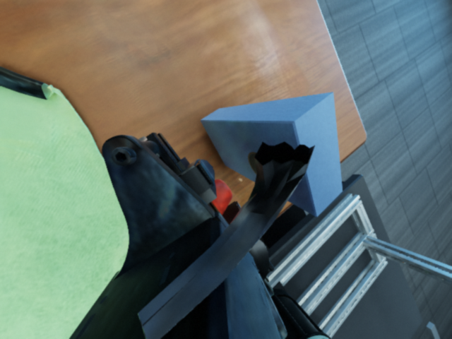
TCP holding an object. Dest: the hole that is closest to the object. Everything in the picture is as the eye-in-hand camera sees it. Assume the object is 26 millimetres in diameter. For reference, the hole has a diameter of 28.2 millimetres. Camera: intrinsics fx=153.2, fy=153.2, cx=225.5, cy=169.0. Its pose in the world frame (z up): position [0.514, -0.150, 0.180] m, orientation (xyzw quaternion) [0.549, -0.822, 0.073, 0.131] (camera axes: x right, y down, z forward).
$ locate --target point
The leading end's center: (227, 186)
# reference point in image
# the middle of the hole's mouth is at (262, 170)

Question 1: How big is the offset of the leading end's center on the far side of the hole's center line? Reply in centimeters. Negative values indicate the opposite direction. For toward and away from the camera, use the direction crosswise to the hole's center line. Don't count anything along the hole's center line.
0.6

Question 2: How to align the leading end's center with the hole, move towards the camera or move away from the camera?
Towards

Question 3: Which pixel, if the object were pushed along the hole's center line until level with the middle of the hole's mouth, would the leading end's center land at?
(254, 165)

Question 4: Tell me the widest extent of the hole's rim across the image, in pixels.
41

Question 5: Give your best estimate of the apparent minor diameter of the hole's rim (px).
16

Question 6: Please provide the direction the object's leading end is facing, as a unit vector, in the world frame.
[0.23, -0.97, -0.02]

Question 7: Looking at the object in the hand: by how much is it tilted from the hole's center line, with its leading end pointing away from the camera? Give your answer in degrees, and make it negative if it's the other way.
0.6

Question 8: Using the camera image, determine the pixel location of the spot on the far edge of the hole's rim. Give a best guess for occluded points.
(256, 174)

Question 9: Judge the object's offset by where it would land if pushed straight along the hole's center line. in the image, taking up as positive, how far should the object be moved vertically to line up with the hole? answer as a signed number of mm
-7 mm

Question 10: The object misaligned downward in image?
No

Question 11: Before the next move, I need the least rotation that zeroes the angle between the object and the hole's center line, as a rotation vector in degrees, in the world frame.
[-1, 0, -1]

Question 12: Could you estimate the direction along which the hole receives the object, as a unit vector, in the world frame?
[0.22, -0.97, 0.00]

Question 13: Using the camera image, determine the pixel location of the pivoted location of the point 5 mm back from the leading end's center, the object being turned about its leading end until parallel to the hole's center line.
(221, 190)

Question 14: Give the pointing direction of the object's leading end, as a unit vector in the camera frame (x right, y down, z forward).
[0.77, -0.59, 0.24]

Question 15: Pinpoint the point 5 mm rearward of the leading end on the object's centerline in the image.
(221, 190)

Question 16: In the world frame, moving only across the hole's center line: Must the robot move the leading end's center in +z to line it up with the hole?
Yes
